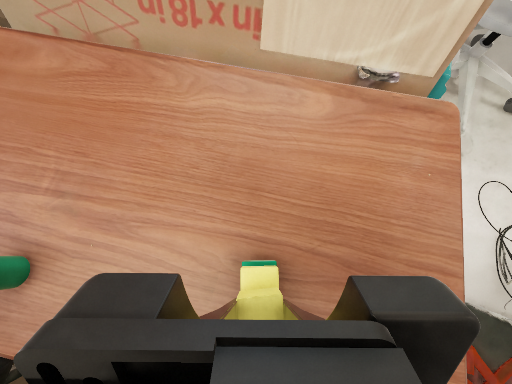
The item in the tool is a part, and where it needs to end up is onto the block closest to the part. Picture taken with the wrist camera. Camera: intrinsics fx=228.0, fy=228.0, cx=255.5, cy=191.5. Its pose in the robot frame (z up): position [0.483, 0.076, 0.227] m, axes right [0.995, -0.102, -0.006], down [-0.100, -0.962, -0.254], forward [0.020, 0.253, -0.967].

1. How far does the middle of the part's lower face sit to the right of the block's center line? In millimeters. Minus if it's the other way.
0.0
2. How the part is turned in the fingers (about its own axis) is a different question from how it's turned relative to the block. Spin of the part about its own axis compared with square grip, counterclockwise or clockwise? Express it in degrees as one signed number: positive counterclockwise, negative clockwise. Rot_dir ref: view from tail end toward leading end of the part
5.4
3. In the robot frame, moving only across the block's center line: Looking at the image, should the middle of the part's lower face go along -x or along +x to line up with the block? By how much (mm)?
0.0 mm
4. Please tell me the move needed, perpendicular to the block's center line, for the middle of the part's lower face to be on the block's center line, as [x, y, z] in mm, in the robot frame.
[0.0, -0.1, 0.0]
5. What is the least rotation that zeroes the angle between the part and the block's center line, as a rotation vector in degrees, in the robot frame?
[-1, 0, 0]
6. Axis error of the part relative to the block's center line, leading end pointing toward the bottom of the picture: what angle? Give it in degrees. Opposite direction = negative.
-0.6
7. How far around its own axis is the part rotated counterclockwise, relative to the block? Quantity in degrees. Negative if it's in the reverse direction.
4.1
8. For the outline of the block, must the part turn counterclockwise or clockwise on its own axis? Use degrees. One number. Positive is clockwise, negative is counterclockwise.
4.1
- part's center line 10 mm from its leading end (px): [260, 315]
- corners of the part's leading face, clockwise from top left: [238, 290], [278, 286], [282, 333], [242, 336]
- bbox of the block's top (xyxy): [240, 266, 282, 359]
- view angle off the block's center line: 12.9 deg
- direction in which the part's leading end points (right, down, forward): [0.01, 0.24, 0.97]
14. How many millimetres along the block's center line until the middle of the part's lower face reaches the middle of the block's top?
Can't tell exactly from nearly end-on: about 0 to 18 mm. A look from the side would settle it.
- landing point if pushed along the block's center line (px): [260, 310]
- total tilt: 0.6 deg
